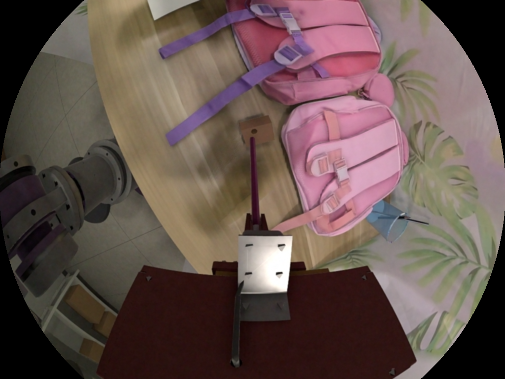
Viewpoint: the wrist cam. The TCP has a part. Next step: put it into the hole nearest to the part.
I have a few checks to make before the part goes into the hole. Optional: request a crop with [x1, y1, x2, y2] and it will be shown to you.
[210, 100, 310, 200]
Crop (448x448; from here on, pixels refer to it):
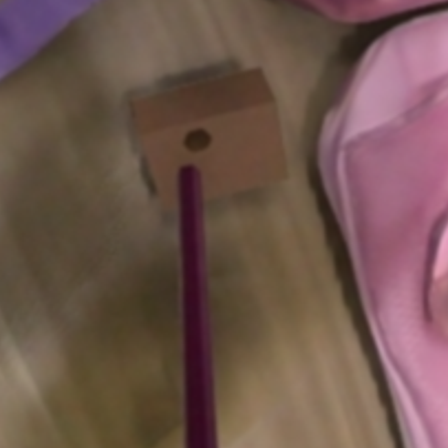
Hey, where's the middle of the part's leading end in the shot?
(188, 173)
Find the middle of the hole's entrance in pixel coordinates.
(197, 140)
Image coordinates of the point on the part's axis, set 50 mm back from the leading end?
(192, 268)
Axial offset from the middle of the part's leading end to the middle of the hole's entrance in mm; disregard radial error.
11.5 mm
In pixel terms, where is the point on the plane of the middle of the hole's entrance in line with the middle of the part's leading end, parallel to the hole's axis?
(183, 153)
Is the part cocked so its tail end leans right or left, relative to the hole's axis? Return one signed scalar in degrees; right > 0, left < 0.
-7
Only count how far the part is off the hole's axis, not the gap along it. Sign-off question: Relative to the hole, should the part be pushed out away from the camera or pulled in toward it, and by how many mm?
In toward the camera, 4.0 mm
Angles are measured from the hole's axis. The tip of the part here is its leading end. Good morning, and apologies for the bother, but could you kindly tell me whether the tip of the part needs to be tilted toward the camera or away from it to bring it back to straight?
Toward
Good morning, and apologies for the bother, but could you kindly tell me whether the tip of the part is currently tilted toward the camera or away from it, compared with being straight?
Away
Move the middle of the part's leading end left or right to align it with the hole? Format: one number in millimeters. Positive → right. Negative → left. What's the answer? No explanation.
6.0
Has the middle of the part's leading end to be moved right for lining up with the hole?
yes
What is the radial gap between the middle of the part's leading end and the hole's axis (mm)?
7.2 mm
